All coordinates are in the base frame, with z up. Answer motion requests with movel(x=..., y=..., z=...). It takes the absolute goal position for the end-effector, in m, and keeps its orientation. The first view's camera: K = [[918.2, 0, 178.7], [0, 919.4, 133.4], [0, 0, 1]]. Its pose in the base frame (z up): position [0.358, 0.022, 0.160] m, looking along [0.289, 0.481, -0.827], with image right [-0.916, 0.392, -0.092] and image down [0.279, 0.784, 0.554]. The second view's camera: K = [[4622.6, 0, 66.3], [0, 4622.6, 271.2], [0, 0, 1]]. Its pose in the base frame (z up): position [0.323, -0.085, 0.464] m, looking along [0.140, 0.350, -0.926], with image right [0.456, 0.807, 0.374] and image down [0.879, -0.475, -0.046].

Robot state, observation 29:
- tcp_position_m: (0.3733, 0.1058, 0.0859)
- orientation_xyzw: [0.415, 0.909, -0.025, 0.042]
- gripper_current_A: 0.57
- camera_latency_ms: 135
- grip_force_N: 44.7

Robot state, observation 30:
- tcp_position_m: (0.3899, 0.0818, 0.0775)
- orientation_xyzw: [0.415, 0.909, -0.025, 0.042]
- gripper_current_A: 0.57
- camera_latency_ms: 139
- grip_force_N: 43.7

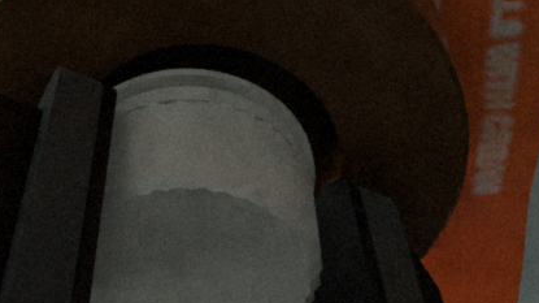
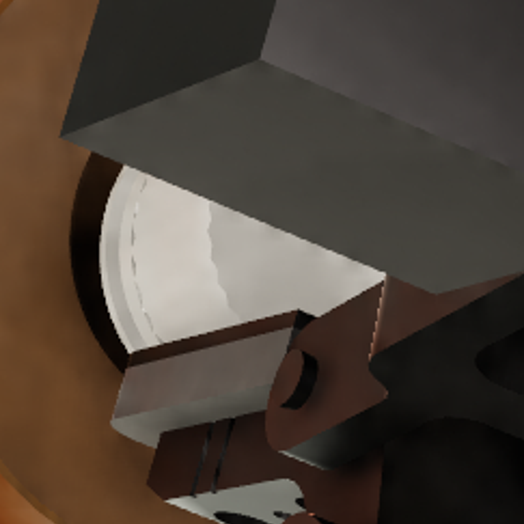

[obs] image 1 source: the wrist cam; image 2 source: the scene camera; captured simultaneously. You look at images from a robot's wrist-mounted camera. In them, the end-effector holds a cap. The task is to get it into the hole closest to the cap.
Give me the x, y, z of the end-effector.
(0.3899, 0.0818, 0.0775)
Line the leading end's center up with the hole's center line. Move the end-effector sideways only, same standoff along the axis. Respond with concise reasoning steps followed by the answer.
Now at (0.3899, 0.0818, 0.0775)
Move by (-0.0019, 0.0004, 0.0000)
x: 0.3899 - 0.0019 = 0.3880
y: 0.0818 + 0.0004 = 0.0822
z: 0.0775 + 0.0000 = 0.0775
Answer: movel(x=0.3880, y=0.0822, z=0.0775)
